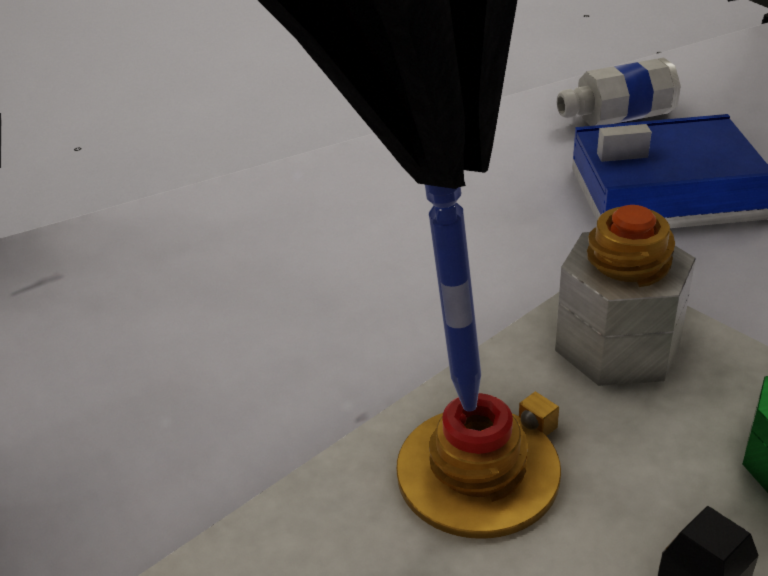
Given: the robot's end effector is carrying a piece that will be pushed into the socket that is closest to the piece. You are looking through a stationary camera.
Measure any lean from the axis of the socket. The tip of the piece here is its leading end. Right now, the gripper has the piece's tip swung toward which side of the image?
Right
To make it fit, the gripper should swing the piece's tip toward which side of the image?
Left
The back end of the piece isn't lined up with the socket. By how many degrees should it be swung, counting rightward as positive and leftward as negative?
+5°
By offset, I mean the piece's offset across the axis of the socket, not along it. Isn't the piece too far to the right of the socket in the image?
No
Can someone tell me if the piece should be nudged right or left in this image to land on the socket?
It should be nudged right.
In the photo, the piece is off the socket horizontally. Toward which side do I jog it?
The right side
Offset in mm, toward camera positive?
-1 mm
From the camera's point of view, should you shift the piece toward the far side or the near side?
The near side
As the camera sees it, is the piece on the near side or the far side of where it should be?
the far side
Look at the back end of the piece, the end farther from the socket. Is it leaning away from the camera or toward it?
Away
